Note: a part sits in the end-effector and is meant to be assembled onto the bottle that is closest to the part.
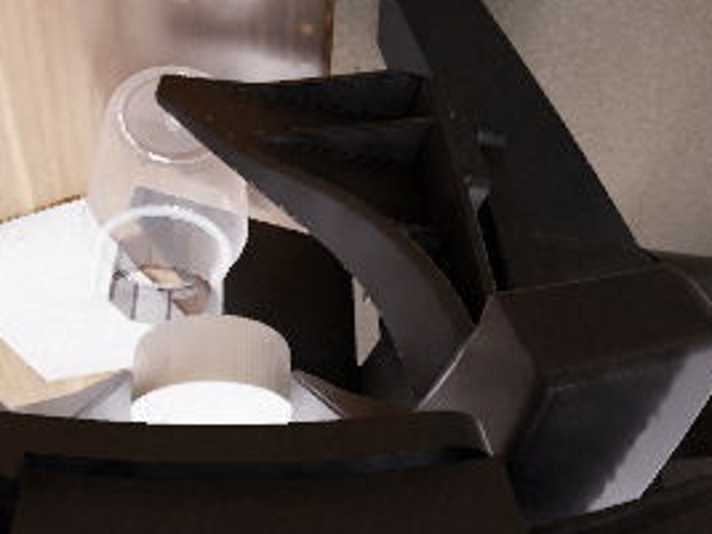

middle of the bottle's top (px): [157, 298]
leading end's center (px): [211, 356]
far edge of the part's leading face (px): [207, 392]
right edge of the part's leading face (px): [288, 357]
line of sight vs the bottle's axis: 52 degrees
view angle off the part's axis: 58 degrees
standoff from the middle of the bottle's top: 14.4 mm
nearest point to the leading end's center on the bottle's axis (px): [153, 344]
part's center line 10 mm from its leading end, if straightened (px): [210, 391]
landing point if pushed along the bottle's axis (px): [212, 310]
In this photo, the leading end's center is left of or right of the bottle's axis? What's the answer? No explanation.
right
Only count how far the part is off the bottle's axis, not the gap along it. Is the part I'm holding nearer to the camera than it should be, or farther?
It's farther than it should be.
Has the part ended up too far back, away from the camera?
Yes
